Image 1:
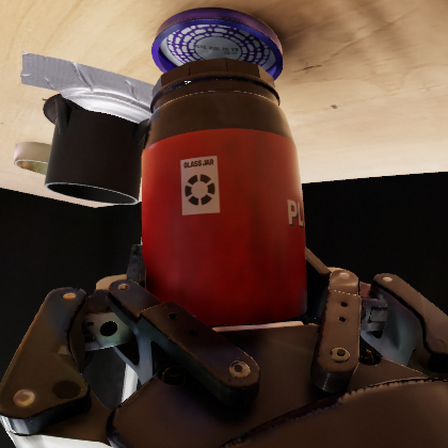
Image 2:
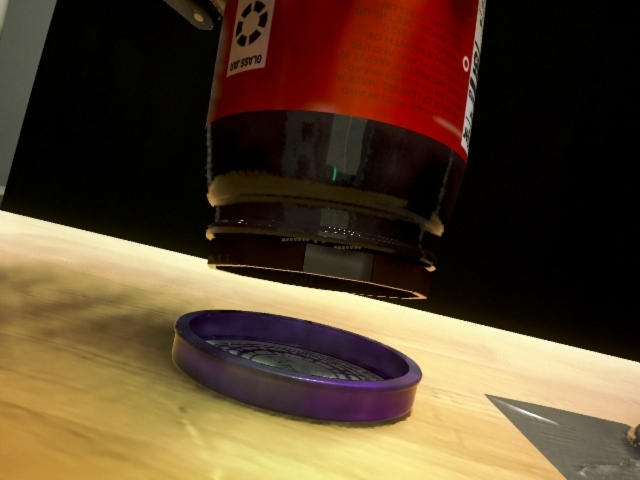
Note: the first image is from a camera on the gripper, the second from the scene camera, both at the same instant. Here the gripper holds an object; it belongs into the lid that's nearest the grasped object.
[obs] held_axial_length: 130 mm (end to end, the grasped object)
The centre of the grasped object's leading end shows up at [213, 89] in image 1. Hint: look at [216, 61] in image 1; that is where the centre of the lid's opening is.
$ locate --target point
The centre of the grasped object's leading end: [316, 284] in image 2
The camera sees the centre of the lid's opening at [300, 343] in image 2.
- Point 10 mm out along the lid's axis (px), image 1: [215, 77]
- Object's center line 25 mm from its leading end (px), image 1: [217, 136]
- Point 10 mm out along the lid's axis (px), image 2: [308, 307]
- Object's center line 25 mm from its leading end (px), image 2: [328, 194]
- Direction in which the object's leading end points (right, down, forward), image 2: [-0.14, 0.98, -0.12]
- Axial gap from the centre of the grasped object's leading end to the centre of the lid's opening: 16.3 mm
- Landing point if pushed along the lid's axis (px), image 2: [303, 343]
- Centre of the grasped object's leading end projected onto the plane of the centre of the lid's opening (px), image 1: [216, 62]
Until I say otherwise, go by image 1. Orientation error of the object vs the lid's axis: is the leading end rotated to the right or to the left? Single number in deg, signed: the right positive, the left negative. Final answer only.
-9.7
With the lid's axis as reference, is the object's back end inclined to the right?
Yes
